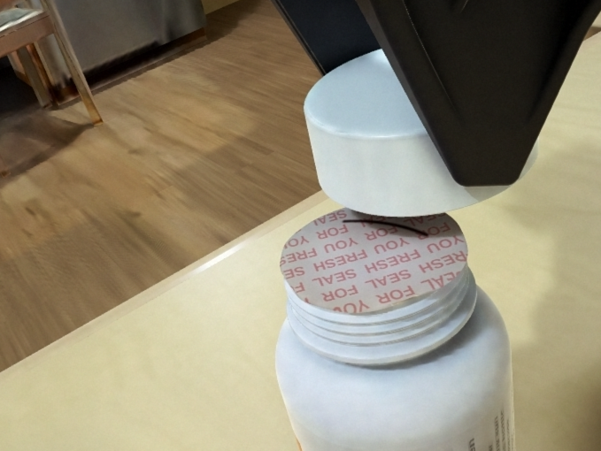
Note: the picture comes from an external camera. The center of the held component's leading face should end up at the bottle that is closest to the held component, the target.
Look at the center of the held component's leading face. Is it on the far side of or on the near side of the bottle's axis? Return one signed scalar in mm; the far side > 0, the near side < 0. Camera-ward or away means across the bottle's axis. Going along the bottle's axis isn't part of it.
+18.8
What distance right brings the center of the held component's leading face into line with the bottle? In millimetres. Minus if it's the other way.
-13.5
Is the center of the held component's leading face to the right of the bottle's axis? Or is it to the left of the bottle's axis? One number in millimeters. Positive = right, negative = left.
+13.5
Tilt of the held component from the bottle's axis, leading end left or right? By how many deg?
0.2° right
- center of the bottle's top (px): x=368, y=250
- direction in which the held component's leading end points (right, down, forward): [0.25, 0.78, 0.57]
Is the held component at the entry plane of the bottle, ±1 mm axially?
no
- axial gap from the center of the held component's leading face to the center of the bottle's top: 8.1 mm
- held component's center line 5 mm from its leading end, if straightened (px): x=421, y=135
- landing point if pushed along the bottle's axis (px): x=427, y=190
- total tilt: 0.3°
